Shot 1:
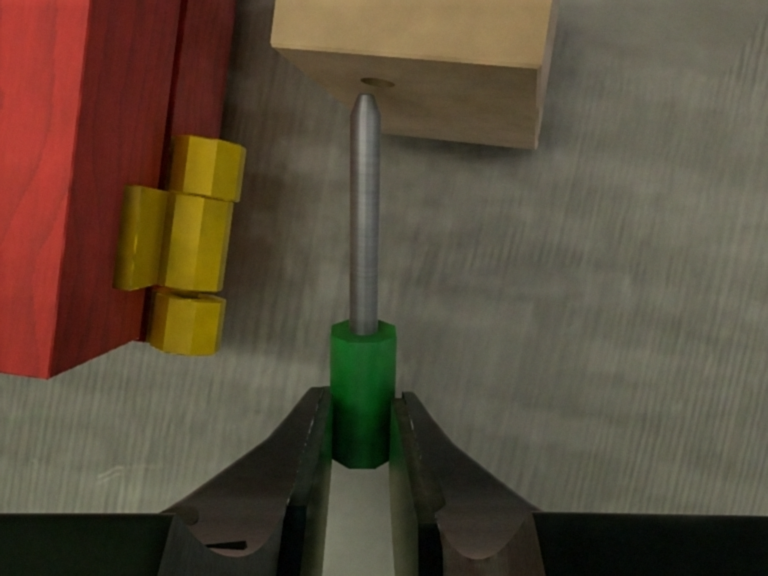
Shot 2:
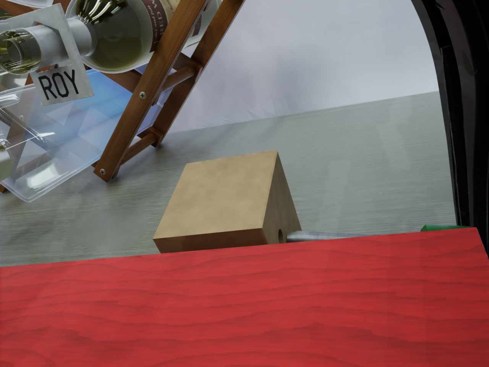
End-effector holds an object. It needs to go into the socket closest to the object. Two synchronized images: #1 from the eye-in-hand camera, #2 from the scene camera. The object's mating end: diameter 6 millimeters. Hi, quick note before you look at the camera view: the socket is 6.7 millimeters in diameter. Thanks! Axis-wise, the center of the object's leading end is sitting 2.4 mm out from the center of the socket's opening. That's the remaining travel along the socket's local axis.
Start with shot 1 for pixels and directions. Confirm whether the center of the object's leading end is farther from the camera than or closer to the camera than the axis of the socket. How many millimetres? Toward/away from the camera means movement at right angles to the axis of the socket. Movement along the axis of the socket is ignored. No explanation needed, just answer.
Closer, 0.6 mm

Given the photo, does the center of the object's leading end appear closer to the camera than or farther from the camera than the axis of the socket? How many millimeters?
Closer, 0.6 mm

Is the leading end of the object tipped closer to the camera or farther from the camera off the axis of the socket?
Closer

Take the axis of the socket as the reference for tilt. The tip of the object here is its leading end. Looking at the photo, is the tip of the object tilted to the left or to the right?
To the left.

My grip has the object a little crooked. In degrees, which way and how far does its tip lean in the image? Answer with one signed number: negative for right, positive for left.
7°
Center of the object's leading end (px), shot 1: [365, 93]
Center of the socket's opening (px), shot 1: [377, 82]
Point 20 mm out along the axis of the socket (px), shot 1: [363, 187]
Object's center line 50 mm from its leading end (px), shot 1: [363, 337]
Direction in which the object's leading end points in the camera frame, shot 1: [0.02, -0.95, -0.31]
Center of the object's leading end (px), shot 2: [286, 238]
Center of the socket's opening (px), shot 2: [280, 237]
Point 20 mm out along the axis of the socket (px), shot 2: [335, 232]
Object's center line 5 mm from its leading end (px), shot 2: [300, 239]
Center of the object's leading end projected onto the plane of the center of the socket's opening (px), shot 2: [279, 239]
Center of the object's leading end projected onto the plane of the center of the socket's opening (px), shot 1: [367, 80]

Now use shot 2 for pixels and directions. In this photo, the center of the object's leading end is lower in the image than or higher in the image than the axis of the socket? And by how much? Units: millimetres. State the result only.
Lower, 0.4 mm
